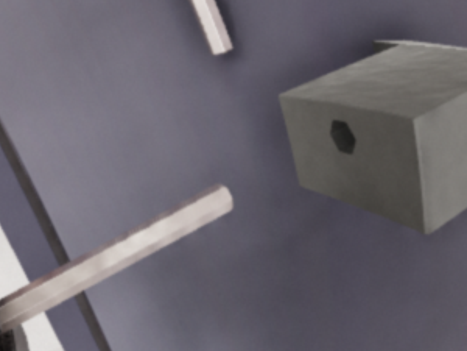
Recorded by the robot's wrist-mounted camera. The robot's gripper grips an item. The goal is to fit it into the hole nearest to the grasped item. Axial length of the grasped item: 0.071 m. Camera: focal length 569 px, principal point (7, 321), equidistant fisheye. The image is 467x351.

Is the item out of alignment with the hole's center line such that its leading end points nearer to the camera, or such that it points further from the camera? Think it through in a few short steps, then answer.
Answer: If it were straight, the item would be seen about 64° from end-on
It's seen about 69° from end-on
Its tail end leans 69 - 64 = 5° further from the camera, so its leading end points nearer to the camera
So: nearer
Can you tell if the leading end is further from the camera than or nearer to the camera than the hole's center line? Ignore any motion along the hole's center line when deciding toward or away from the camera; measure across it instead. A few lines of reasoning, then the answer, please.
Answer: Leading end at (226, 195), hole at (342, 137)
Gap along the axis ≈ 26.7 mm
Pushed straight in, it lands at (331, 142)
Its miss has a component of 12.4 px further from the camera
Scale that way ≈ 3.05 px/mm
Offset = 12.4 / 3.05 = 4.1 mm
So: further
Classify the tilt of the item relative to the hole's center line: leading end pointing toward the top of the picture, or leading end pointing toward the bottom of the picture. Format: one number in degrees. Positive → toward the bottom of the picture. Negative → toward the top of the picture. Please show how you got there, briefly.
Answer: Leading end at (226, 195)
30 mm back along its center line: (78, 274)
If it were straight, that would be at (78, 270)
The difference has a component of 4.0 px toward the bottom of the picture
At about 6.01 px/mm, that's 4.0 / 6.01 = 0.7 mm
Its tail end leans asin(0.7 / 30) = 1° that way, so its leading end points toward the top of the picture
So: -1
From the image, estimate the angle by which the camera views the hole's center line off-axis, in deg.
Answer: 51°
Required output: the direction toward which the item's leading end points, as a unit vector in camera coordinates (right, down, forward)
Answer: [0.88, -0.47, -0.08]
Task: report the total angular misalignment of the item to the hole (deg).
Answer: 5°
